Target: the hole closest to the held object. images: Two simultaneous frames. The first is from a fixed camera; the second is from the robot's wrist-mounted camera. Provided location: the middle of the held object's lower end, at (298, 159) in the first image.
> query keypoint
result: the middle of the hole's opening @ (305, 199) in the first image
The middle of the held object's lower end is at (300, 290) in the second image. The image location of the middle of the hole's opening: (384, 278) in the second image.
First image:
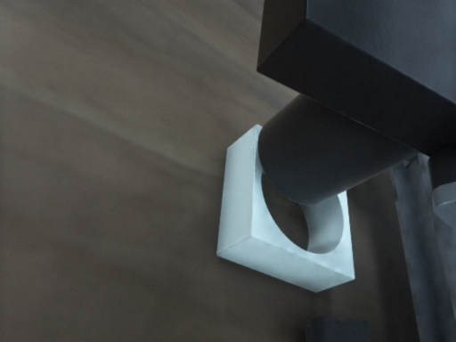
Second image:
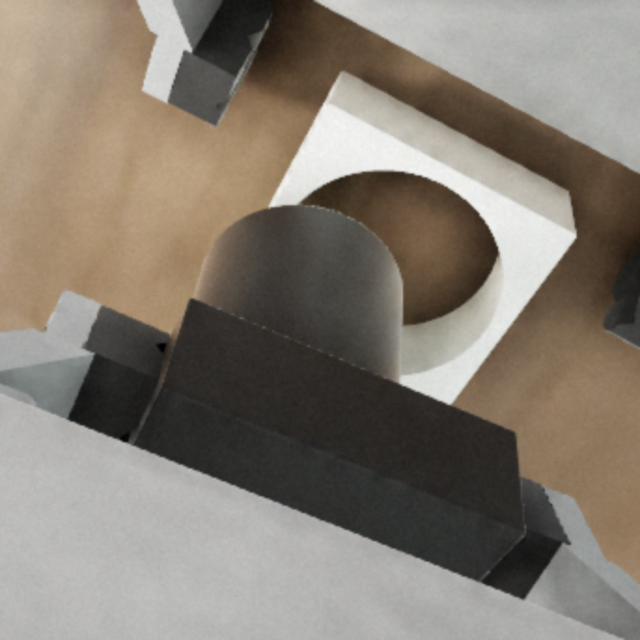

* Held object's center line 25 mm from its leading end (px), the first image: (345, 127)
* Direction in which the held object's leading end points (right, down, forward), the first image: [-0.48, 0.38, 0.79]
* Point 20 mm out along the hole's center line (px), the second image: (373, 334)
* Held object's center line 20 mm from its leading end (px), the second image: (289, 362)
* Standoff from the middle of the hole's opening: 4.5 mm
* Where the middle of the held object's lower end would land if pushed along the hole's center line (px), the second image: (304, 278)
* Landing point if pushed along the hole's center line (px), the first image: (289, 164)
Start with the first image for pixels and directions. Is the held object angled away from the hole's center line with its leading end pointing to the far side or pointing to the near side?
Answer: Far side
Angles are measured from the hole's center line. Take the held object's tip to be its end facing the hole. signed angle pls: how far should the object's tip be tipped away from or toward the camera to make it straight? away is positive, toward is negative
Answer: -9°
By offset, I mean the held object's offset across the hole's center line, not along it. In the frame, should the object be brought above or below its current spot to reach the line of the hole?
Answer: Below
